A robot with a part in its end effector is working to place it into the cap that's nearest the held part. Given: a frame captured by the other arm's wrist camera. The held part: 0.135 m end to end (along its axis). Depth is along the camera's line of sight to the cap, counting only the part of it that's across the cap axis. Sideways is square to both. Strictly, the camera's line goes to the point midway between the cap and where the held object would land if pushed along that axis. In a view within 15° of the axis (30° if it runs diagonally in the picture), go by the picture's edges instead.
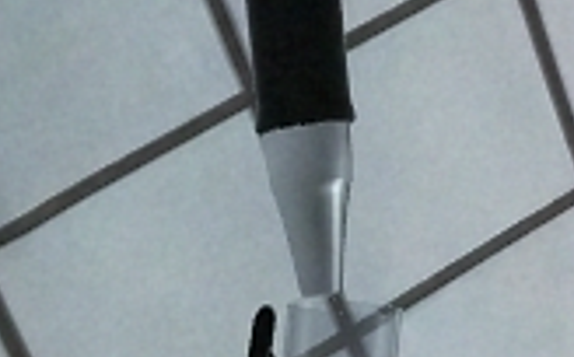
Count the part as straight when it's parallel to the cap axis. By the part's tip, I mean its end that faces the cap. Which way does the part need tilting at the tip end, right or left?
Left
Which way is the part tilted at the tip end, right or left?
Right
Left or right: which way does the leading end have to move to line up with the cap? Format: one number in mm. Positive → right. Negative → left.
1.9
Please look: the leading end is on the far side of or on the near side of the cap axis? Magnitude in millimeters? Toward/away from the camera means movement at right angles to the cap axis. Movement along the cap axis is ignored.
Unclear from this view: somewhere between 2.0 mm to the near side and 10.0 mm to the far side. I'd look again from closer, or from another side.
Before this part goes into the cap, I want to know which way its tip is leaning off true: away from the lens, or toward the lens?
Toward the lens
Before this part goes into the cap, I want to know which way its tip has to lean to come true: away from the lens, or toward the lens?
Away from the lens
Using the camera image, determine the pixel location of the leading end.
(321, 296)
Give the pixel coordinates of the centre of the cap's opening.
(344, 306)
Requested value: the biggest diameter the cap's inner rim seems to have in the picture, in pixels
108
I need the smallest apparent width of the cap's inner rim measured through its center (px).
11
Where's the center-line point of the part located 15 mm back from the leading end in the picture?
(305, 131)
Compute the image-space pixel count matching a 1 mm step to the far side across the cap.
1.3
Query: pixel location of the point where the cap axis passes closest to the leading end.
(344, 299)
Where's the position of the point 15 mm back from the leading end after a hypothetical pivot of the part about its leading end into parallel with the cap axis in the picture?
(337, 129)
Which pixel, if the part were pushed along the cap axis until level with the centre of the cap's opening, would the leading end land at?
(321, 303)
